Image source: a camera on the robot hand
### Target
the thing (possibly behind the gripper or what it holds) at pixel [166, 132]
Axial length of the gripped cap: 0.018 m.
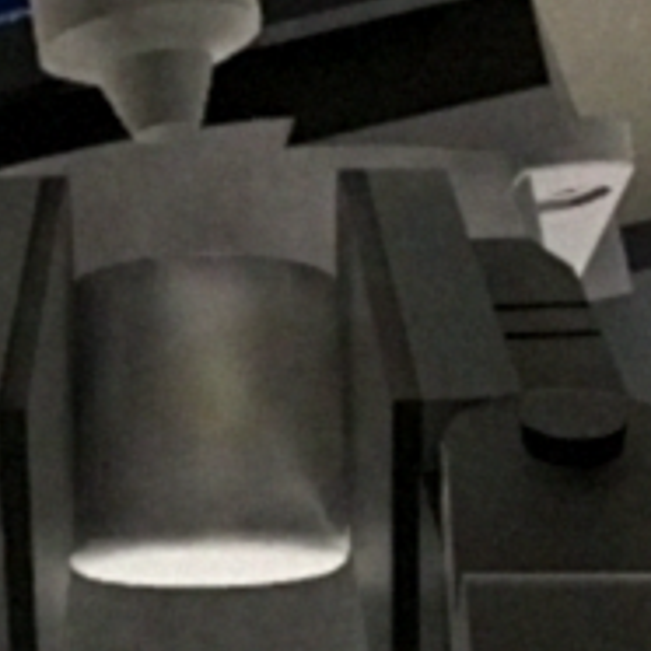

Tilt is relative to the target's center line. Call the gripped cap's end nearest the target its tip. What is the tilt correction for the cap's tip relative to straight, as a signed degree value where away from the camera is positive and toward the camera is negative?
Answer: -1.8°
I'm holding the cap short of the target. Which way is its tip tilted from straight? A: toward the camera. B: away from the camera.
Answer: B
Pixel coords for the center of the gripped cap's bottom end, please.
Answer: [203, 287]
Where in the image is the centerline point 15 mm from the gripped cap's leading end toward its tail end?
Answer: [207, 516]
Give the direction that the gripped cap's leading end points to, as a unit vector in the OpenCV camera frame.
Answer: [-0.02, -0.94, 0.33]
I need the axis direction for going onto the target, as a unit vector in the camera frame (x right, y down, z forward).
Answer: [-0.18, -0.94, 0.30]
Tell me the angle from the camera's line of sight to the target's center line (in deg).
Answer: 73.8°
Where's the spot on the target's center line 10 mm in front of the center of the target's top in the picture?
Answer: [192, 276]
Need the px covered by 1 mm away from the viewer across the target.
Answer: 4.2
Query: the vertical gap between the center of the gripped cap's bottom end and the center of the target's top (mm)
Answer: 10.8 mm
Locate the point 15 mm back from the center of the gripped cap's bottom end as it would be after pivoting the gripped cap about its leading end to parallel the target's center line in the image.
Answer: [244, 513]
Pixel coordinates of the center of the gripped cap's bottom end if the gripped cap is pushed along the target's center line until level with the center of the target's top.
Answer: [175, 131]
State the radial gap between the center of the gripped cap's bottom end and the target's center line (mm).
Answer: 0.6 mm
